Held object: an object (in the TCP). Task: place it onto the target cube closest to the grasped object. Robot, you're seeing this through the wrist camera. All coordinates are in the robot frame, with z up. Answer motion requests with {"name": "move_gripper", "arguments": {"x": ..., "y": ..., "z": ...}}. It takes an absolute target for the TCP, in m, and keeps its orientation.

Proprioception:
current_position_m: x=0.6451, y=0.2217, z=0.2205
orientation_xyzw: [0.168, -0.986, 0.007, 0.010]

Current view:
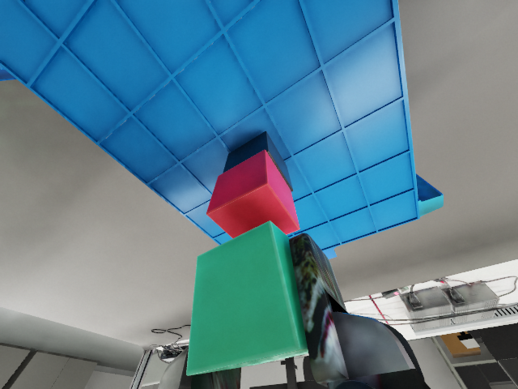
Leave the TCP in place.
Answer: {"name": "move_gripper", "arguments": {"x": 0.6451, "y": 0.2217, "z": 0.2205}}
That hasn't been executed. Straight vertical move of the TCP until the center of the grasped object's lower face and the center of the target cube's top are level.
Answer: {"name": "move_gripper", "arguments": {"x": 0.6451, "y": 0.2217, "z": 0.2036}}
